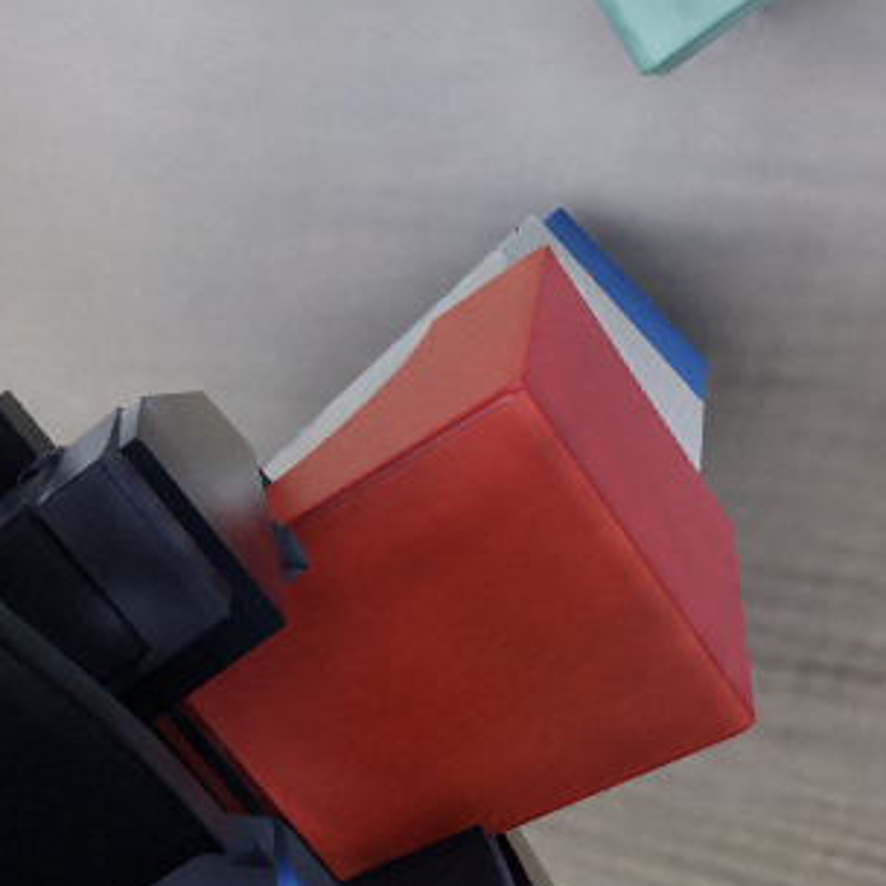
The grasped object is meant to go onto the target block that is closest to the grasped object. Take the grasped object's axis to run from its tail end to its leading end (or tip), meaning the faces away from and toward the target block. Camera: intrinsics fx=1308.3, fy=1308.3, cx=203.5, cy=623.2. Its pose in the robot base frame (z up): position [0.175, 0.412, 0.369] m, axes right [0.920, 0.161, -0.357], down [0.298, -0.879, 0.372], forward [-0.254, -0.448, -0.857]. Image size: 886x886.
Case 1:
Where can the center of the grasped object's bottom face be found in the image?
(350, 559)
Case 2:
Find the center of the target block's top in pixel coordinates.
(371, 553)
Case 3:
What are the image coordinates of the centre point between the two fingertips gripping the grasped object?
(236, 657)
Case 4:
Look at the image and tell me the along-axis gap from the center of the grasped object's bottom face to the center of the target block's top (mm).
18.4 mm
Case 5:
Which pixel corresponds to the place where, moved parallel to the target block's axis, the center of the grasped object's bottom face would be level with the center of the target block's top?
(396, 502)
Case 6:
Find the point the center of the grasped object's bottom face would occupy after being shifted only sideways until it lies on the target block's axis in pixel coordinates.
(324, 616)
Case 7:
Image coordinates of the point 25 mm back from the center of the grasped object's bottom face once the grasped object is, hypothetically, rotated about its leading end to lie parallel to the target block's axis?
(265, 667)
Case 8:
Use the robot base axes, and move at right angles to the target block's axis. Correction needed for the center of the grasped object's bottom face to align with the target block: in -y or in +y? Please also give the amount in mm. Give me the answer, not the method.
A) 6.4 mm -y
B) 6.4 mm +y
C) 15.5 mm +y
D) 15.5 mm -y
A
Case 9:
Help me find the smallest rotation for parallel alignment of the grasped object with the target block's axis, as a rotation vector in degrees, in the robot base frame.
[-8, -6, 0]
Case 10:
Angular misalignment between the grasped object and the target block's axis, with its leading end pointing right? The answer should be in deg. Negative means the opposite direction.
-4.8
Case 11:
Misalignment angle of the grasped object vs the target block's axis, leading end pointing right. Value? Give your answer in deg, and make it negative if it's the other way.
-4.8
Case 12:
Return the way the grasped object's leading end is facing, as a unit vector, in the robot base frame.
[-0.11, 0.14, -0.98]
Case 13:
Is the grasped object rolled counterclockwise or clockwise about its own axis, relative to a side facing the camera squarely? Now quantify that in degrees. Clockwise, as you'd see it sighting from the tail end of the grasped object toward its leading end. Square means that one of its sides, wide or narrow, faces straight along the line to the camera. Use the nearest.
clockwise, 34.9 degrees
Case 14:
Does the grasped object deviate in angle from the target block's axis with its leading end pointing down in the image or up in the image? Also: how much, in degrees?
up, 9.1 degrees
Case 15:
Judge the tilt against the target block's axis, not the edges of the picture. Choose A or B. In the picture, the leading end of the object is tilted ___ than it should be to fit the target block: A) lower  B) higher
B
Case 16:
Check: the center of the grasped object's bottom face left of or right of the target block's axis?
right
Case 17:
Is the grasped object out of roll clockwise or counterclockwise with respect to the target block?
clockwise
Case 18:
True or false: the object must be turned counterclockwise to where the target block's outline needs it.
True
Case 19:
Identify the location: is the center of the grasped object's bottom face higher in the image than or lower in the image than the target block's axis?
higher
